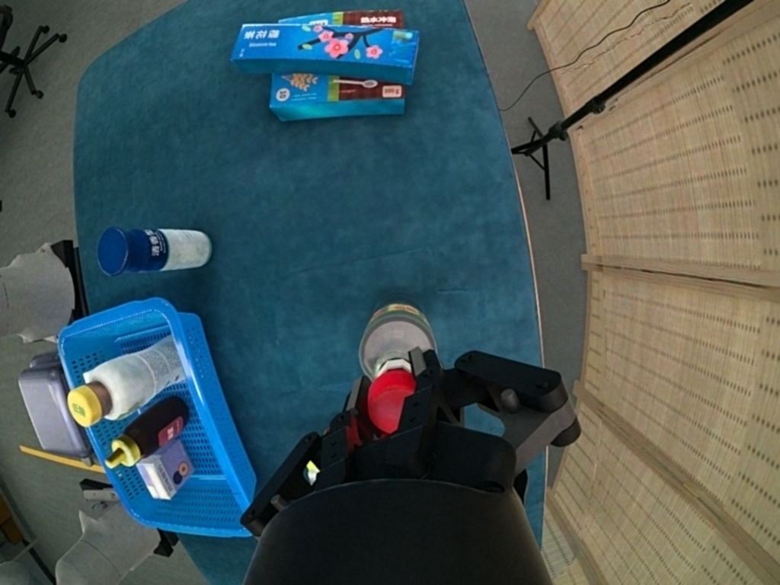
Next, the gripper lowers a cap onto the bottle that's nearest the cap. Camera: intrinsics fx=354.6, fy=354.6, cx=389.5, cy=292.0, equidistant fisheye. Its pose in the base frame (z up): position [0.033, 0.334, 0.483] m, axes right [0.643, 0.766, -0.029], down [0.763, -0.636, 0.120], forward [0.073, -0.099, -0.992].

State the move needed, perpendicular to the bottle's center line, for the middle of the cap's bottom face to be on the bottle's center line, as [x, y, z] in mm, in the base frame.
[3.4, -3.3, 0.0]
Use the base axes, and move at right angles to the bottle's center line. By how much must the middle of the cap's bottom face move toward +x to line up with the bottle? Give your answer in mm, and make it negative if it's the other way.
+3
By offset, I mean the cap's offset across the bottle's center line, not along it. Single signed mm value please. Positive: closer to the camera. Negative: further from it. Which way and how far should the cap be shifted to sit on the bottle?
-5
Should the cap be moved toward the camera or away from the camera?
away from the camera
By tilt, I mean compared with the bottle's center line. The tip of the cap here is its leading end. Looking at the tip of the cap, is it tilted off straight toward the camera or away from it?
Toward
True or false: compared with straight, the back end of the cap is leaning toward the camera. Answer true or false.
false
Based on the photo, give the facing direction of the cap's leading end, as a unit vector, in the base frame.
[-0.09, 0.05, -1.00]
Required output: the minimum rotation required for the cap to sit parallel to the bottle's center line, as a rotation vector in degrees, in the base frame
[-3, -5, 0]
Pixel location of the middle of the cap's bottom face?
(397, 395)
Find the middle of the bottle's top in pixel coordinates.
(397, 384)
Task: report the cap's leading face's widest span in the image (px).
58
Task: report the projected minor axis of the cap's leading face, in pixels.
50
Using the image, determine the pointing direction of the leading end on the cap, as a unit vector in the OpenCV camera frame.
[0.01, -0.22, 0.98]
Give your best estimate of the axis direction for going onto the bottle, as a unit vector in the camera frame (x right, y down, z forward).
[0.03, -0.12, 0.99]
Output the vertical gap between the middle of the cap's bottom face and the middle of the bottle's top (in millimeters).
29
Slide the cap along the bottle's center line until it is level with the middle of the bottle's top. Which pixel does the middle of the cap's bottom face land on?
(398, 376)
